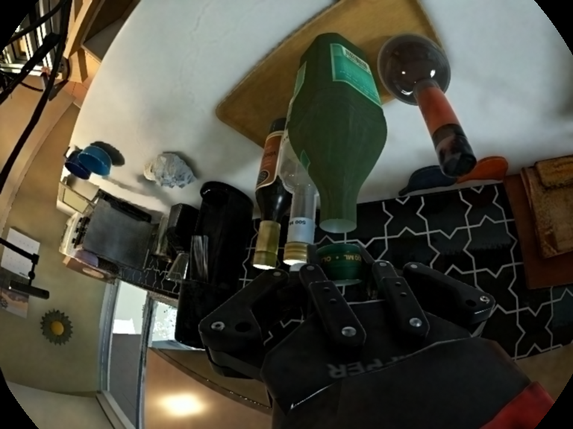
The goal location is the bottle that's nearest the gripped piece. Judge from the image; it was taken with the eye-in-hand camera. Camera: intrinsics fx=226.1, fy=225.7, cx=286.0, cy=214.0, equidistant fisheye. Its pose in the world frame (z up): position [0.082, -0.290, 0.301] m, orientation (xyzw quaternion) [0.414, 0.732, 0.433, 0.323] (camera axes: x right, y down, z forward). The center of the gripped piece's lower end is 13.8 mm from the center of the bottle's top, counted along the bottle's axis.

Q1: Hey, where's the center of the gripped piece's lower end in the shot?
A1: (337, 250)
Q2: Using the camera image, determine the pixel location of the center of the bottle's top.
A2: (338, 226)
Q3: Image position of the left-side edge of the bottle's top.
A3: (319, 225)
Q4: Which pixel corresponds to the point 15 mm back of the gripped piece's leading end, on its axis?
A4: (339, 271)
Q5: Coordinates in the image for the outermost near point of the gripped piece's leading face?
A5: (338, 243)
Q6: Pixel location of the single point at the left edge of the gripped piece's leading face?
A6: (315, 251)
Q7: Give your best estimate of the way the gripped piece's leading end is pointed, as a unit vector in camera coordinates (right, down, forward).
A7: [0.00, -0.90, 0.44]
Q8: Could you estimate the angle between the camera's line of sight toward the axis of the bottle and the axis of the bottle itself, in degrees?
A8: 67
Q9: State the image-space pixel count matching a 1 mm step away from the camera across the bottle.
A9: 0.6
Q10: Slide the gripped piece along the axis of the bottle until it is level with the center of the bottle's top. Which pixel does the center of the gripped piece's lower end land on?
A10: (338, 231)
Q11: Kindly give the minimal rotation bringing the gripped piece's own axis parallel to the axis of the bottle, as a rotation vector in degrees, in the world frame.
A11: [5, 4, 0]
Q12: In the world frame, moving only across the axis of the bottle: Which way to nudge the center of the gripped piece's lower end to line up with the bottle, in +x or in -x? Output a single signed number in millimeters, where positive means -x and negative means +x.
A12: 7.0
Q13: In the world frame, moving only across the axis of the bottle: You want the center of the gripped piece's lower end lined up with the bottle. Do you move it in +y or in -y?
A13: -y
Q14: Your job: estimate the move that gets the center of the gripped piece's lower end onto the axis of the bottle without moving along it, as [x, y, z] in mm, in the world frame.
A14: [-7.0, -6.1, 0.0]
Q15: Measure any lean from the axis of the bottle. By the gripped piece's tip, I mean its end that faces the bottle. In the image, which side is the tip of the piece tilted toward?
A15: Left
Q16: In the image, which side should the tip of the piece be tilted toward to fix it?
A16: Right
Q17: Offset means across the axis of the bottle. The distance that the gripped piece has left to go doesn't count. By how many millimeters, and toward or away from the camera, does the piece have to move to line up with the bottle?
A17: 9.3 mm toward the camera.
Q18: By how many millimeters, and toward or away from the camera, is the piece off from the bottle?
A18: 9.3 mm away from the camera.
